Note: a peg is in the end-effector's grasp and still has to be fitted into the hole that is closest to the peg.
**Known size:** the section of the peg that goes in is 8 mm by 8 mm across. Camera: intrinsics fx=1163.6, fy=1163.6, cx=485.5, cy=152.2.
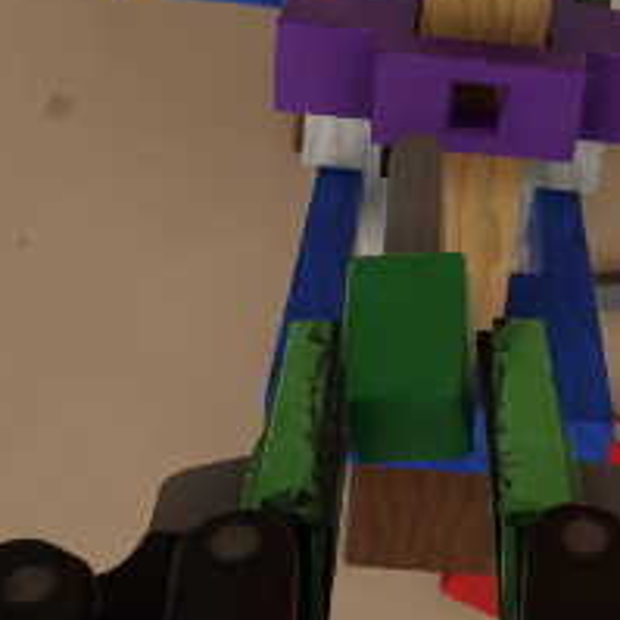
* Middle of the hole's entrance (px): [477, 108]
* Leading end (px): [419, 145]
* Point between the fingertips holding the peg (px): [414, 378]
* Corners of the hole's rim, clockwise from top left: [453, 81], [507, 87], [500, 135], [447, 130]
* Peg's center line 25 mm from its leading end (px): [414, 267]
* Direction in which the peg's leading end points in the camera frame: [-0.01, -0.70, 0.72]
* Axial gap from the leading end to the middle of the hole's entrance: 1.9 cm
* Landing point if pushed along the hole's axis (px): [424, 92]
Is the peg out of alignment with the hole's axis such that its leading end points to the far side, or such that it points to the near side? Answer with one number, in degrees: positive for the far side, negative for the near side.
-15
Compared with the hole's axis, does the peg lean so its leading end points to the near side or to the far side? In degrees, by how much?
15° to the near side
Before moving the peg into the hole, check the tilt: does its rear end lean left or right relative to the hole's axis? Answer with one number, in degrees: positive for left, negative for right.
-1
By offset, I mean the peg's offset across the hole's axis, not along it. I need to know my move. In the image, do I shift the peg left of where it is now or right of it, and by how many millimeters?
Right of it, 9 mm
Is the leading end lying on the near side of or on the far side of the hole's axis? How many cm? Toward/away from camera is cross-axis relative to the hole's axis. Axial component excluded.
0.3 cm to the near side
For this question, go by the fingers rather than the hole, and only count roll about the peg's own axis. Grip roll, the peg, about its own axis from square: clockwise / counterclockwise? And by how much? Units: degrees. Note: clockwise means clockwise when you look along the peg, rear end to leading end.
7° counterclockwise
